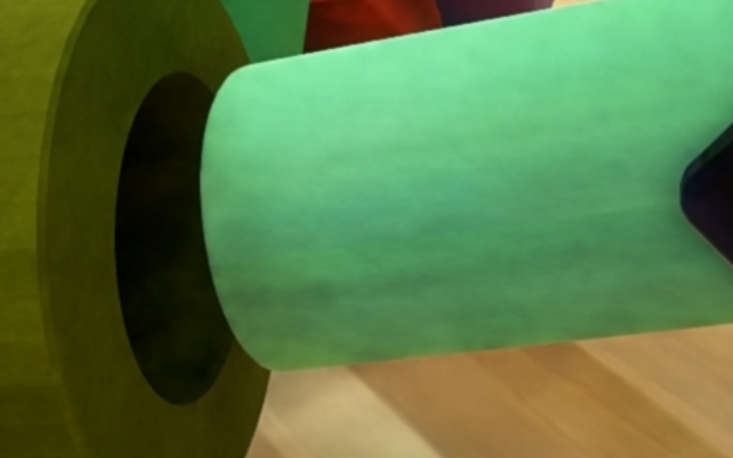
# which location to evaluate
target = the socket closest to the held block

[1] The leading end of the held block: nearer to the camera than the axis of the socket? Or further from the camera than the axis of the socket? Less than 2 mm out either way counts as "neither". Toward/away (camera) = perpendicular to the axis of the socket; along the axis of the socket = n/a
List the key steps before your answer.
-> Leading end at [263, 216], socket at [189, 234]
Gap along the axis ≈ 8.7 mm
Pushed straight in, it lands at [196, 219]
Its miss has a component of 8.1 px further from the camera
Scale that way ≈ 3.28 px/mm
Offset = 8.1 / 3.28 = 2.5 mm
Final answer: further
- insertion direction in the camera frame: [-0.96, 0.07, 0.25]
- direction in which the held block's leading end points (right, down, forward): [-0.94, 0.17, 0.29]
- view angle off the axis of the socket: 66°
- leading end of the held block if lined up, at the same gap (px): [256, 231]
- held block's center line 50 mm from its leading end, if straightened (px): [687, 194]
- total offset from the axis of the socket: 3.0 mm
